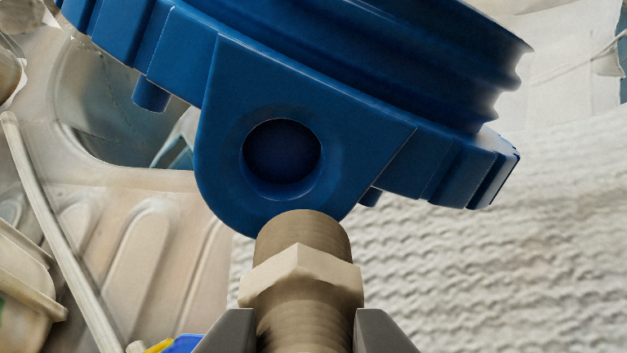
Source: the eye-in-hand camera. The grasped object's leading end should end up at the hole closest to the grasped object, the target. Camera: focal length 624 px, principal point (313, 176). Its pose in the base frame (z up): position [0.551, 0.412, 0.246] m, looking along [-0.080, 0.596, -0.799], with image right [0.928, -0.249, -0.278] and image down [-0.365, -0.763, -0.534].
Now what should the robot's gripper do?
Swing the grasped object's tail end 8 degrees to the near side, pivoting on its leading end. Move the grasped object 2.8 mm left and 8.0 mm to the near side. Then push it straight in.

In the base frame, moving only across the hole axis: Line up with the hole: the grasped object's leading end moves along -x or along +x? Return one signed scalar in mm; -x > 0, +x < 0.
-0.3

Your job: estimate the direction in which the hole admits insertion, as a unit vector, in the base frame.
[0.00, 0.81, -0.58]

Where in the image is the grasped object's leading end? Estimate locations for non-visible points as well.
(302, 248)

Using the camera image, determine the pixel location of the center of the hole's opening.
(281, 163)

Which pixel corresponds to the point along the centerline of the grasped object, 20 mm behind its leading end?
(303, 346)

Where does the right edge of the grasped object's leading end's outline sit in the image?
(350, 247)

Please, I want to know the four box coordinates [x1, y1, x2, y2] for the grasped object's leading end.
[254, 206, 350, 287]

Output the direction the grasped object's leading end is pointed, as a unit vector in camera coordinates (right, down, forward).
[-0.02, -0.44, 0.90]

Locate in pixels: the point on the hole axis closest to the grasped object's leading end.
(280, 194)

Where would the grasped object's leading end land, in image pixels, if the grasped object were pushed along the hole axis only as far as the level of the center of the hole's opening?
(300, 210)
